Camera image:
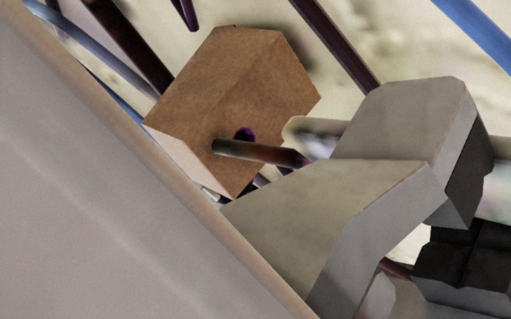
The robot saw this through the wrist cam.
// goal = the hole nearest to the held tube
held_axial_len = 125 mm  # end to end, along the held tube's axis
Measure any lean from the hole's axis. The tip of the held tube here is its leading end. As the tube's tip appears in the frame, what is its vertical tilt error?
Tip tilted down

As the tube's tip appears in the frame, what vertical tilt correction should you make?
Tip tilted up

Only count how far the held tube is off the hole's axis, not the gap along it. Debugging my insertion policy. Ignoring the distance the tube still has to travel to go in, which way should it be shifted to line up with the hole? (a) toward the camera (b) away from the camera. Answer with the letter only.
b

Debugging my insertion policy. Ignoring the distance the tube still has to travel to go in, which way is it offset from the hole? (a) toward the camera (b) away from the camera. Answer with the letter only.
a

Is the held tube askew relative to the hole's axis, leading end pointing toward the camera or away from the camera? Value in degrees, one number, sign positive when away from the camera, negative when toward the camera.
2

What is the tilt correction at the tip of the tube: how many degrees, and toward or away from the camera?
2° toward the camera

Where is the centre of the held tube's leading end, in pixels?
(218, 145)

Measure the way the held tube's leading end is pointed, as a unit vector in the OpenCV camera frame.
[-0.60, -0.13, 0.79]

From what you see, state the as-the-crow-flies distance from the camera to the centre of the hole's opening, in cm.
17.9 cm

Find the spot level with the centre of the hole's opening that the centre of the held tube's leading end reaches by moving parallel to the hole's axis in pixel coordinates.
(216, 145)
